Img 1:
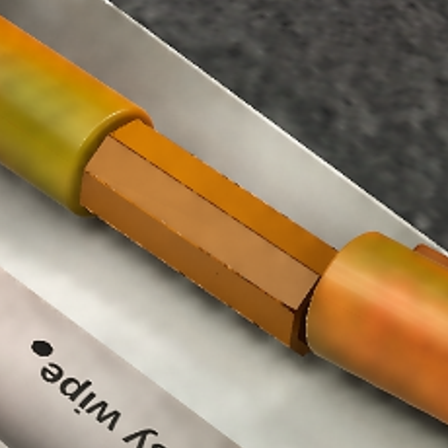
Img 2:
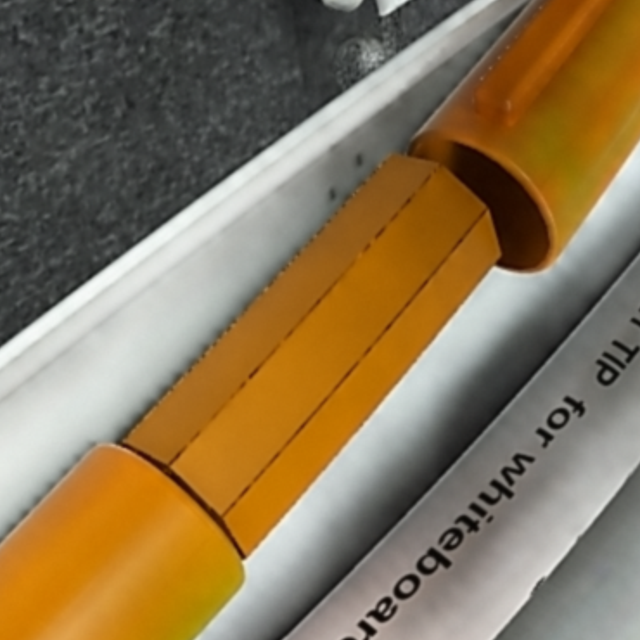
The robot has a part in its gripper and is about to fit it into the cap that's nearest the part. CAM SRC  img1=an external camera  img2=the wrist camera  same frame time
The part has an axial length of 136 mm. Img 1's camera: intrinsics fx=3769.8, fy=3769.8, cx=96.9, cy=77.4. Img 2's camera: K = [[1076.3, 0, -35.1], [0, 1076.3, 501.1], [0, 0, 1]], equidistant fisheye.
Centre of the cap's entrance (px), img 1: x=346, y=293
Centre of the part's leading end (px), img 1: x=327, y=308
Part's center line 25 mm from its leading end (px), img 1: x=178, y=208
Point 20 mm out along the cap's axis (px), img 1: x=217, y=223
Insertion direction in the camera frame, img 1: [0.76, 0.39, -0.52]
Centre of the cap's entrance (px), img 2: x=478, y=206
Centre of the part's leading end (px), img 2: x=435, y=215
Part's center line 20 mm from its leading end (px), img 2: x=302, y=368
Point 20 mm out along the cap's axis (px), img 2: x=343, y=367
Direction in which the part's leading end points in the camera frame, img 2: [0.69, -0.71, 0.11]
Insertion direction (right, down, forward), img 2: [0.69, -0.73, 0.02]
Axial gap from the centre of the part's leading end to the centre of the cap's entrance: 2 mm
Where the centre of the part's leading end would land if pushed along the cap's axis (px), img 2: x=449, y=199
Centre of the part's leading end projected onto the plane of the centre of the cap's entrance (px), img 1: x=342, y=316

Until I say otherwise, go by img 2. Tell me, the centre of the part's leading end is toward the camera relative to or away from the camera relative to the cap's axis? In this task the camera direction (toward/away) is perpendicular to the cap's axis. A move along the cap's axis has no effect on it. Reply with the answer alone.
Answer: Away

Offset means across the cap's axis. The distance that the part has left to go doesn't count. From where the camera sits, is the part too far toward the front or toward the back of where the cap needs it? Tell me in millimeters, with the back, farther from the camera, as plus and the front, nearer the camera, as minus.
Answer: +2 mm

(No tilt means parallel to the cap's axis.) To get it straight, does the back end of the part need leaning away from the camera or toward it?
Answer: Away from the camera

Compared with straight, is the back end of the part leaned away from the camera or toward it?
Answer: Toward the camera

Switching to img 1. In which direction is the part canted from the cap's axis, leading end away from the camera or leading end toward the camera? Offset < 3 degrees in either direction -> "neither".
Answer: neither

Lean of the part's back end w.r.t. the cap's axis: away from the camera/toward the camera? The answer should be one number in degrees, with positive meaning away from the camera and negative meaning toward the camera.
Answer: +0.8
